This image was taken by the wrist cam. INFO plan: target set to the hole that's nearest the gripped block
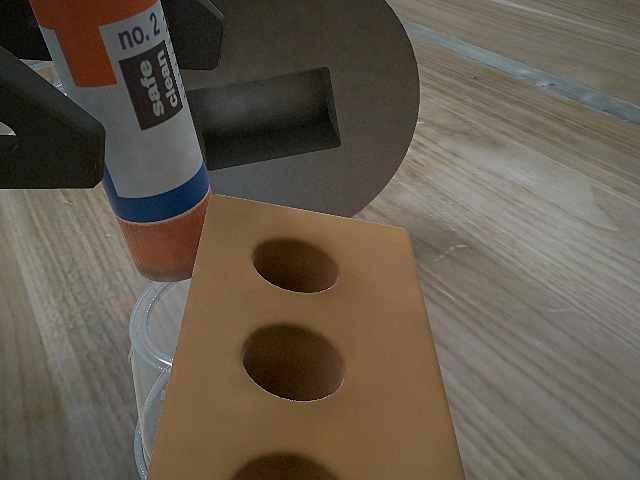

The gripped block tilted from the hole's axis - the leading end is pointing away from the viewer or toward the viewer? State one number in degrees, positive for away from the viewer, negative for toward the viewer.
2
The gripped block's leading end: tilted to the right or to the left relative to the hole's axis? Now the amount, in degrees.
10° right
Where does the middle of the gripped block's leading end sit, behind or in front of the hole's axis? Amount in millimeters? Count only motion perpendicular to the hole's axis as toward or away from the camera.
5 mm in front
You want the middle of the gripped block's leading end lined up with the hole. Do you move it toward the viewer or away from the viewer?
away
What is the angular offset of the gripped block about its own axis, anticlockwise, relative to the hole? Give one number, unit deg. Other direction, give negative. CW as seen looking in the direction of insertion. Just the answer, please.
-19
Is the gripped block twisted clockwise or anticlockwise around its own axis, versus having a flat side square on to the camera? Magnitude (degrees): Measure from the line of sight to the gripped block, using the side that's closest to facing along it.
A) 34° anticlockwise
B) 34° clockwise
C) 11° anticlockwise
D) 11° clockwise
D
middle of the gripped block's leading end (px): [303, 256]
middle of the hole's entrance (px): [265, 120]
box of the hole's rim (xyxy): [182, 65, 341, 172]
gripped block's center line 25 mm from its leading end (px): [302, 324]
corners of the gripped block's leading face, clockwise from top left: [211, 190], [416, 228], [382, 313], [197, 283]
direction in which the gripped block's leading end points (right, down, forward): [-0.01, -0.60, 0.80]
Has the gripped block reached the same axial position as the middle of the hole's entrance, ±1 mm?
no
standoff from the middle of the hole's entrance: 92 mm
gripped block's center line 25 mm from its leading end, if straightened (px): [321, 323]
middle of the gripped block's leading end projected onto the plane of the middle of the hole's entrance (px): [262, 107]
